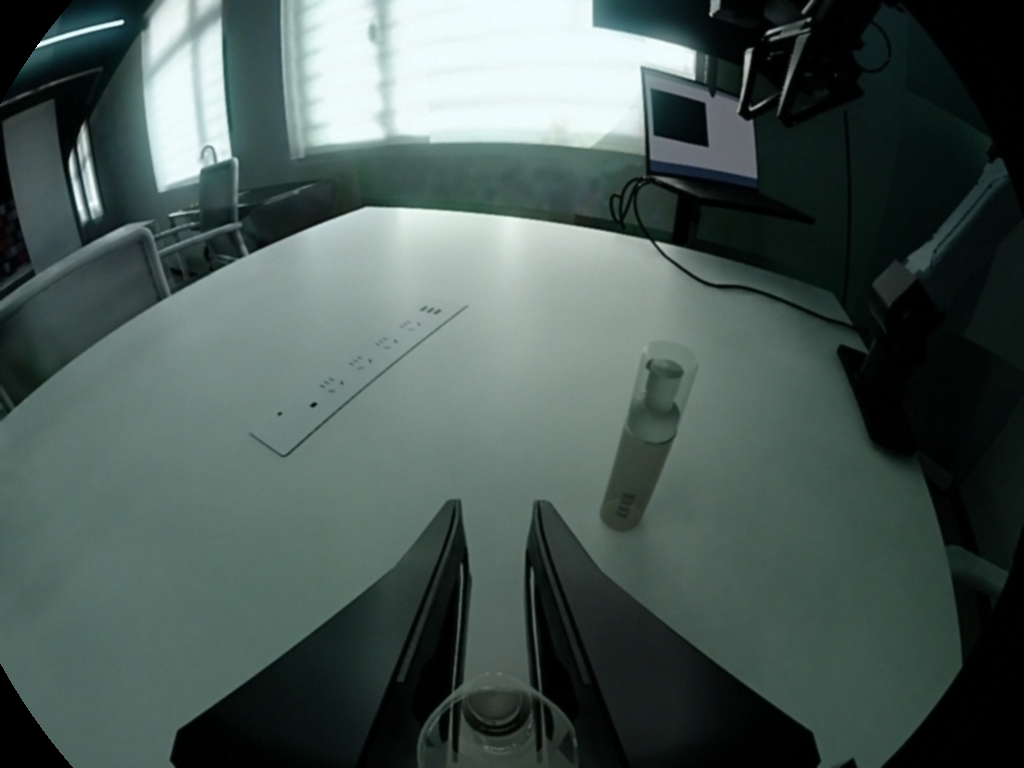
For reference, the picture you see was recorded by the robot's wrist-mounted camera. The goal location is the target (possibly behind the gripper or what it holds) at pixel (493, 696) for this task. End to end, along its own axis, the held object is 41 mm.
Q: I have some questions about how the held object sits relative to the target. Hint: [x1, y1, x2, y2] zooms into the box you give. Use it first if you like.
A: [400, 568, 600, 768]
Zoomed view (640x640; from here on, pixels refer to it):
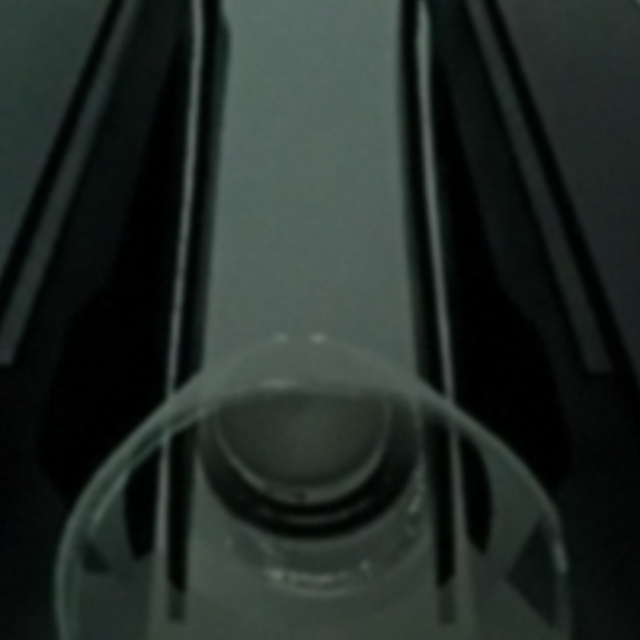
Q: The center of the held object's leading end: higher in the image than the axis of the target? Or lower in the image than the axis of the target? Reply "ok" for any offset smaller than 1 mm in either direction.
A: lower
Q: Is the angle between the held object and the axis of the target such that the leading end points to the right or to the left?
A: left
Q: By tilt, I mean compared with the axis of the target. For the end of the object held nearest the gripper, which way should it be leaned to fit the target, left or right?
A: left
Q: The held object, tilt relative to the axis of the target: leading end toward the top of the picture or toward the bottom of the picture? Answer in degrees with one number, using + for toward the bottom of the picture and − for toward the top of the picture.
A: -13.7
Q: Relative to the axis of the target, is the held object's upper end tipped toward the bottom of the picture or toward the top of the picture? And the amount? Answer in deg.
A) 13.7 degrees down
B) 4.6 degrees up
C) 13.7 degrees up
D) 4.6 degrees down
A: A
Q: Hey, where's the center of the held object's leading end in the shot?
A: (305, 484)
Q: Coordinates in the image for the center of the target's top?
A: (299, 409)
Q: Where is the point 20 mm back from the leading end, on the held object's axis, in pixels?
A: (309, 531)
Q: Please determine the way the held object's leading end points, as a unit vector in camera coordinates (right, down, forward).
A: [-0.05, 0.63, 0.78]
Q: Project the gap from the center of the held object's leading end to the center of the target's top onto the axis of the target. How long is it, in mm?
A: Unclear when looking along the axis: roughly 2 to 14 mm. A look from the side would settle it.
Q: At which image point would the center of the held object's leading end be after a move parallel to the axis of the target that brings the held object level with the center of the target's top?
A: (308, 491)
